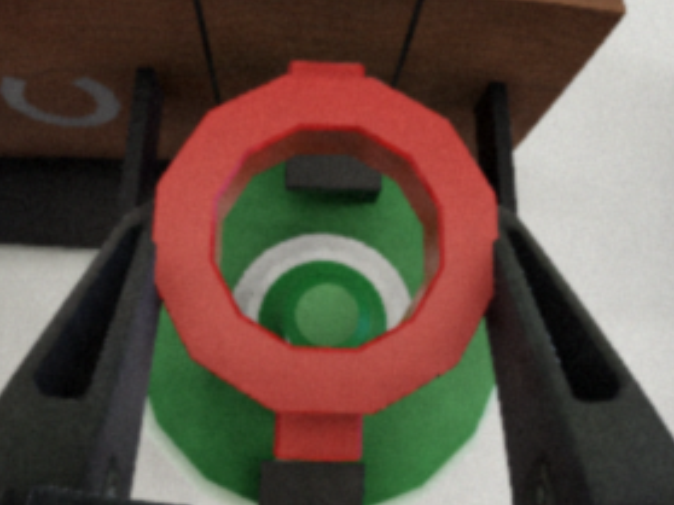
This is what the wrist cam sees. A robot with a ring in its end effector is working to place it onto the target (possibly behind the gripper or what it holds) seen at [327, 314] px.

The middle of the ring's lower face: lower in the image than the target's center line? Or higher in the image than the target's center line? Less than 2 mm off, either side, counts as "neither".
Higher

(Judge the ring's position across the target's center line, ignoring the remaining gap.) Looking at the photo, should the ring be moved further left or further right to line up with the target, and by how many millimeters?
Further right, 2 mm

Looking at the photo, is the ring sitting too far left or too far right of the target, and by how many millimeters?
Too far left, 2 mm

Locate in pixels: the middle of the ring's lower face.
(323, 251)

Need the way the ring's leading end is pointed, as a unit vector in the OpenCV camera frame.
[0.03, 0.28, 0.96]

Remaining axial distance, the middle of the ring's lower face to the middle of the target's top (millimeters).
Unclear from nearly end-on: roughly 15 to 30 mm. A side view would help.

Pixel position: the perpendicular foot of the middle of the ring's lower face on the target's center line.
(334, 302)

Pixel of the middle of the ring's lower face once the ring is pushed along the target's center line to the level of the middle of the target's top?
(318, 269)

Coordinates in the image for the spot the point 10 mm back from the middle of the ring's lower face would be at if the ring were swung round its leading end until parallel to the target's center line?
(326, 238)

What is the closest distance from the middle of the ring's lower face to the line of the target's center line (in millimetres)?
10 mm
